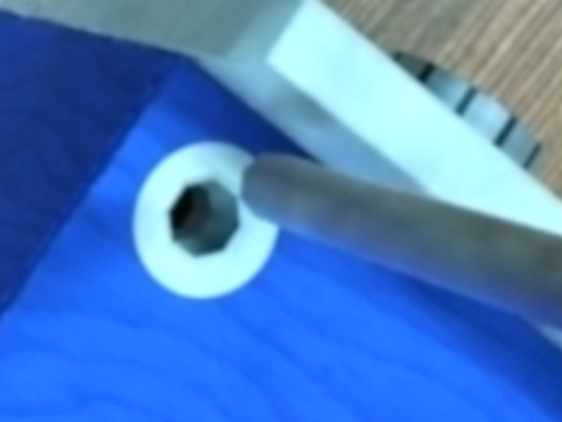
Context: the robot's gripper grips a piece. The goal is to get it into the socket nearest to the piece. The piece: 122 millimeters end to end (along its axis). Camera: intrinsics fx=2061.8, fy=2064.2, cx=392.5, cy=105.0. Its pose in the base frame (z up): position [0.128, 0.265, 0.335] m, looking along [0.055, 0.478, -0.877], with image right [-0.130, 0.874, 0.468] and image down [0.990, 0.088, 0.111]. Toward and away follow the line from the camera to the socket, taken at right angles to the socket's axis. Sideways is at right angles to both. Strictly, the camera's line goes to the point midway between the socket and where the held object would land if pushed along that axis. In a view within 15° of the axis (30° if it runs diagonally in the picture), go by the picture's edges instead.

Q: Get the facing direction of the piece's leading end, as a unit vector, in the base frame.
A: [0.02, 0.04, -1.00]
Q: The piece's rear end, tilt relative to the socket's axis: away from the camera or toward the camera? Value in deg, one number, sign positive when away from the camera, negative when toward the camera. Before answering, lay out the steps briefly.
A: If it were straight, the piece would be seen about 26° from end-on
It's seen about 23° from end-on
Its rear end leans 26 - 23 = 3° toward the camera, so its leading end points away from the camera
=> -3
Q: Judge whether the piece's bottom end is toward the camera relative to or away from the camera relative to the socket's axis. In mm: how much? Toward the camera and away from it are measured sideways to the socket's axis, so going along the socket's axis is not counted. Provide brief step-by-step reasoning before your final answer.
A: Leading end at (253, 180), socket at (207, 219)
Gap along the axis ≈ 14.5 mm
Pushed straight in, it lands at (202, 162)
Its miss has a component of 25.6 px toward the camera
Scale that way ≈ 7.89 px/mm
Offset = 25.6 / 7.89 = 3.2 mm
=> Toward, 3.2 mm
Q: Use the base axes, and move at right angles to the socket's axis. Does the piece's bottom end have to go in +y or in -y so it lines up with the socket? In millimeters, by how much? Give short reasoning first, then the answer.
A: Move down in the image ≈ 5.9 mm, along [0.97, -0.26, 0.00]
Move away from the camera ≈ 3.2 mm, along [0.26, 0.97, 0.00]
y: 5.9 × -0.26 + 3.2 × 0.97 = 1.6 mm
=> +y, 1.6 mm
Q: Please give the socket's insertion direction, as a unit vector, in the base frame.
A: [0.00, 0.00, -1.00]
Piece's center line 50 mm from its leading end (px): (469, 251)
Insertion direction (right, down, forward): [-0.47, -0.11, 0.88]
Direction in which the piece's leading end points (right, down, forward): [-0.44, -0.09, 0.89]
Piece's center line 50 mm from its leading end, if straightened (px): (485, 261)
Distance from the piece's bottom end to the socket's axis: 6.7 mm
